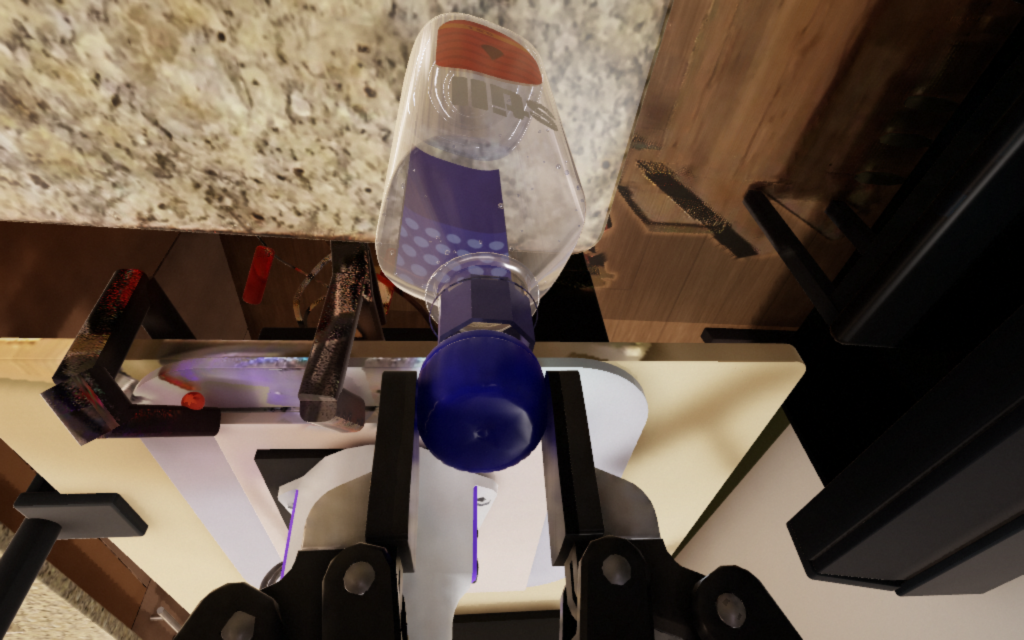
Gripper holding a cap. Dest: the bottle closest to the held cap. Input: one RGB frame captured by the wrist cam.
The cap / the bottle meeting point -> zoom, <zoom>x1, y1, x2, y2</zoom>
<zoom>380, 230, 610, 460</zoom>
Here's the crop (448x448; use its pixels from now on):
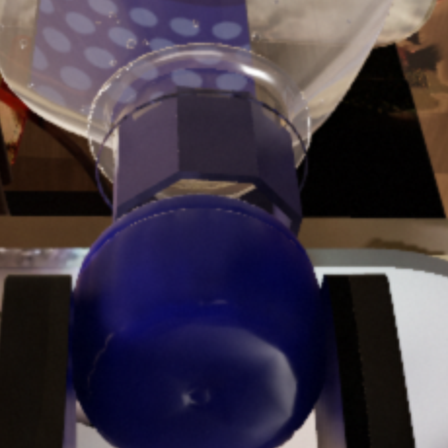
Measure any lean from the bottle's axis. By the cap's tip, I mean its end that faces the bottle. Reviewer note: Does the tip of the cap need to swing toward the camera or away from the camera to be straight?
The tip needs to swing 14° toward the camera.
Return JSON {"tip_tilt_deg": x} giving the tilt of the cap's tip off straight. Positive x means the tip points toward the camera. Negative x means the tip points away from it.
{"tip_tilt_deg": -14}
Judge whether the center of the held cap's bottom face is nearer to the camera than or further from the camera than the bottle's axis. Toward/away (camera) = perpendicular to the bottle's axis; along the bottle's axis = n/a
further
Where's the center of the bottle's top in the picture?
[205, 238]
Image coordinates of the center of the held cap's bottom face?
[196, 289]
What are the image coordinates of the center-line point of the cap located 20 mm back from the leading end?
[202, 393]
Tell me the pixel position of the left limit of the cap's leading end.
[77, 296]
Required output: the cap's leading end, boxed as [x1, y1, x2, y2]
[77, 189, 313, 378]
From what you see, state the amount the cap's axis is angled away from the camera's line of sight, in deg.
37°
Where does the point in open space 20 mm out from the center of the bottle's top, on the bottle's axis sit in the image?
[212, 361]
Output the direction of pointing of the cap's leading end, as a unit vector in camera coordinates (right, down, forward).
[-0.09, -0.51, 0.86]
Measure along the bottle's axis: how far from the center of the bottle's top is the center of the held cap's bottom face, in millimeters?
7.0 mm
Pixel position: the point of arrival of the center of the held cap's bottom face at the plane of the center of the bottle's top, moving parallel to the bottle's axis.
[194, 249]
